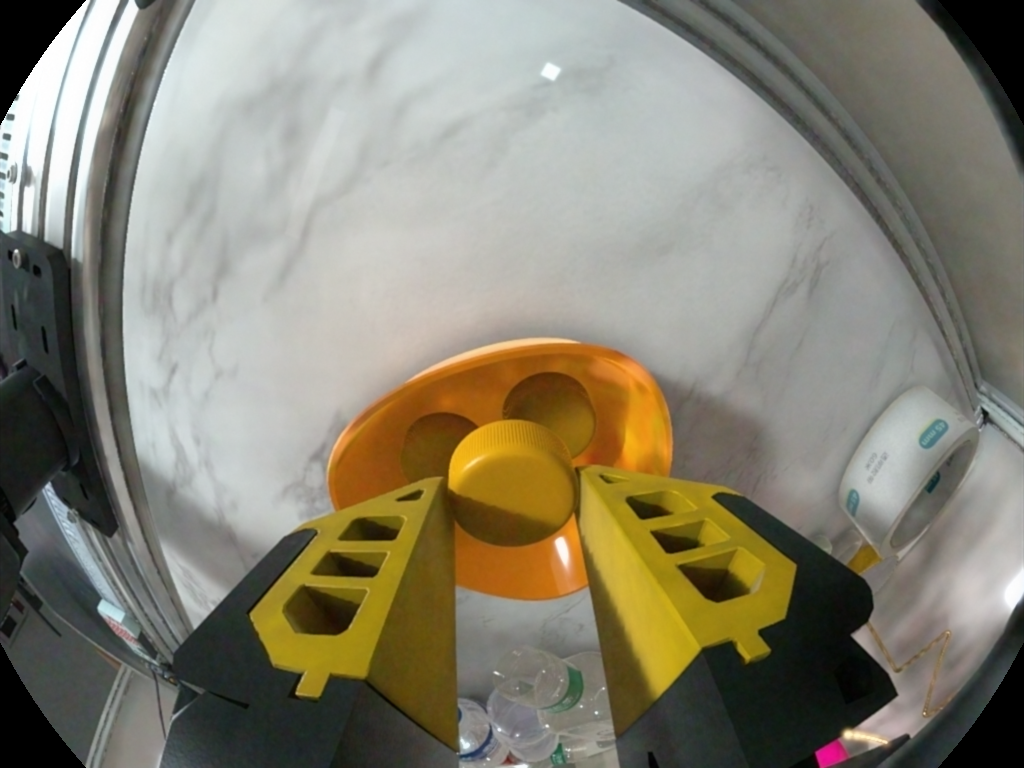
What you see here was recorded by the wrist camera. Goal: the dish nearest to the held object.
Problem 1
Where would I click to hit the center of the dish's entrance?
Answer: (514, 511)
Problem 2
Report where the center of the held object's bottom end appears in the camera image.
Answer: (511, 473)
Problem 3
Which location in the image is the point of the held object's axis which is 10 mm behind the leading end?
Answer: (513, 498)
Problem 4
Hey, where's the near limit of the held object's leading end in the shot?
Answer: (506, 419)
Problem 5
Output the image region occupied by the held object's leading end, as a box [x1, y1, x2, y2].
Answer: [449, 419, 571, 519]
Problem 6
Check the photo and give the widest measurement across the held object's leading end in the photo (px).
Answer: 122 px
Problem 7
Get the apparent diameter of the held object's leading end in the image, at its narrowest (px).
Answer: 99 px
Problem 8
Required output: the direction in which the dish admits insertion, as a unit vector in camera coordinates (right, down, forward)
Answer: [-0.06, -0.47, 0.88]
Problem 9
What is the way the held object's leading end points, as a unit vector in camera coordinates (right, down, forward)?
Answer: [-0.06, -0.38, 0.92]
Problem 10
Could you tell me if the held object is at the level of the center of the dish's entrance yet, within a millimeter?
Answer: No
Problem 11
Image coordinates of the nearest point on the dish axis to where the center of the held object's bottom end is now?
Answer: (516, 537)
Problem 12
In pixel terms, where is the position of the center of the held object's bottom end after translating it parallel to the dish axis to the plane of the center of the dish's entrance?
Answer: (508, 447)
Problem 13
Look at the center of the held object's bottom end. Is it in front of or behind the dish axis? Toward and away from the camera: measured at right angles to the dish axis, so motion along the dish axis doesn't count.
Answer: In front
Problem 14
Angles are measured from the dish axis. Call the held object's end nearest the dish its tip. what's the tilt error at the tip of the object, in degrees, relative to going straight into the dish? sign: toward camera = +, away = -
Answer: -6°
